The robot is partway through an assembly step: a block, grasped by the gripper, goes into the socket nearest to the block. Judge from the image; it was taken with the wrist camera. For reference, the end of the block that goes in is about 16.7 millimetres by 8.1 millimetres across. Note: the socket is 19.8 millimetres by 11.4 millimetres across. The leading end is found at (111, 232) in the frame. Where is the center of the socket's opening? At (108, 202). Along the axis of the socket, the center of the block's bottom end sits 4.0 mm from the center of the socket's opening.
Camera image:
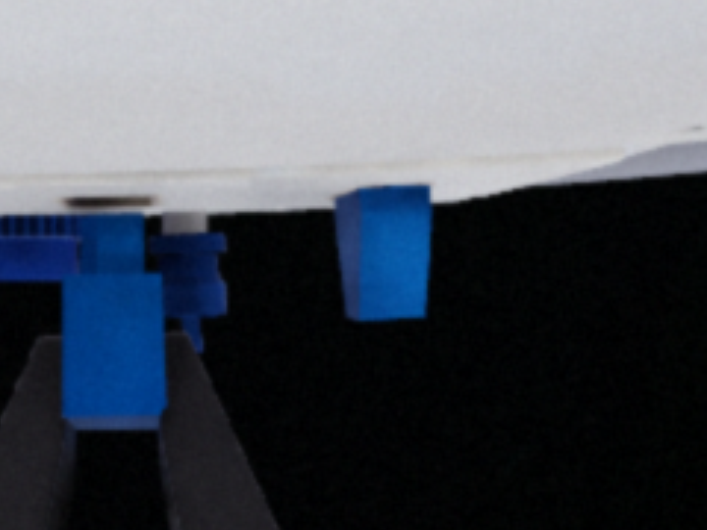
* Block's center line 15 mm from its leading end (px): (113, 341)
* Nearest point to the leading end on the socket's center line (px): (109, 231)
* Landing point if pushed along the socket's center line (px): (111, 202)
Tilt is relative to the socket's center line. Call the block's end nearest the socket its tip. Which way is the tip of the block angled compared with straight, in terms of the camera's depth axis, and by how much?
Away from the camera, 14°
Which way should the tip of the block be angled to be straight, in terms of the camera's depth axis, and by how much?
Toward the camera, 14°
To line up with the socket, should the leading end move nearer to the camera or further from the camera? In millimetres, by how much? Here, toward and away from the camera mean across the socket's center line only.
Hard to tell from this view: probably between 8.0 mm nearer and 15.0 mm further. A closer look or another angle would help.
